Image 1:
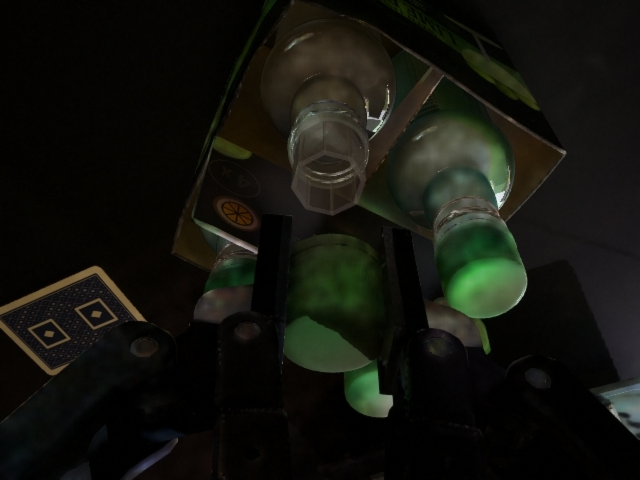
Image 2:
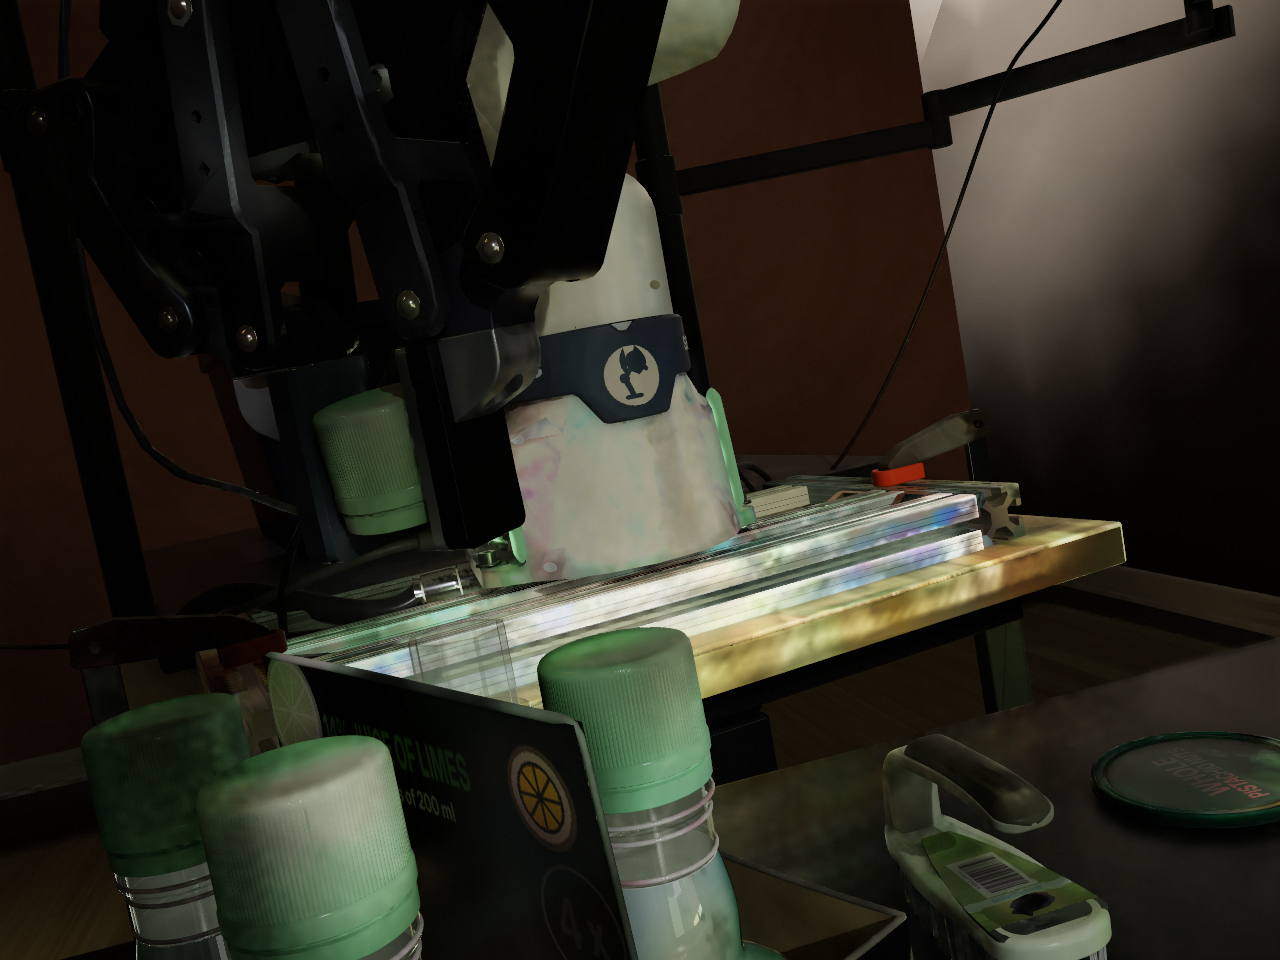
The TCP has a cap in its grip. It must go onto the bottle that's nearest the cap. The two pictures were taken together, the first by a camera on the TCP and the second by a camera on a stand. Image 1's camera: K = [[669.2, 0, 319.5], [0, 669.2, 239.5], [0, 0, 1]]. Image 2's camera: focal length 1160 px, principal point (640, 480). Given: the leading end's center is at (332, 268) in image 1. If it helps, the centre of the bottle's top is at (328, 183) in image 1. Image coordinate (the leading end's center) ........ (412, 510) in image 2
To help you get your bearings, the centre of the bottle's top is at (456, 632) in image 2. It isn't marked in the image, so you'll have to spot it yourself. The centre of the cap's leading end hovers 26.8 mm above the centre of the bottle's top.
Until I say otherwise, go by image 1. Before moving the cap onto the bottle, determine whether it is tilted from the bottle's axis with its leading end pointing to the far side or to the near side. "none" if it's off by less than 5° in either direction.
near side

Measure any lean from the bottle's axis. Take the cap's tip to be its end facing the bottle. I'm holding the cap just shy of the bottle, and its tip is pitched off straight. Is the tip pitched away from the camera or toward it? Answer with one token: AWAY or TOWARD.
TOWARD

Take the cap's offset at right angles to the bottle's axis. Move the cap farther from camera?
No

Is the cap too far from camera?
Yes

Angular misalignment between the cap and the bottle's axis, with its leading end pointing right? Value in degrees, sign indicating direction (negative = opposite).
0.6

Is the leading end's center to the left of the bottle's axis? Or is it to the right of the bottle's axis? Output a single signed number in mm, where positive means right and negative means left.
0.9

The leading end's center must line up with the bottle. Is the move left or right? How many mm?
left, 0.9 mm

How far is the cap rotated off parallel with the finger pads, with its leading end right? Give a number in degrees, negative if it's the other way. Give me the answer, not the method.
0.1
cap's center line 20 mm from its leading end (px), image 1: (331, 333)
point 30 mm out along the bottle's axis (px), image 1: (328, 246)
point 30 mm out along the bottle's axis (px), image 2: (427, 486)
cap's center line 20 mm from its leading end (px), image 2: (380, 411)
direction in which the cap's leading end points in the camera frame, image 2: [0.24, 0.93, 0.27]
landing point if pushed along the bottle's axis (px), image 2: (439, 644)
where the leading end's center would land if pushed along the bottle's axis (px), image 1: (331, 211)

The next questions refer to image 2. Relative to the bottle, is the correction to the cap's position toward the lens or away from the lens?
Away from the lens
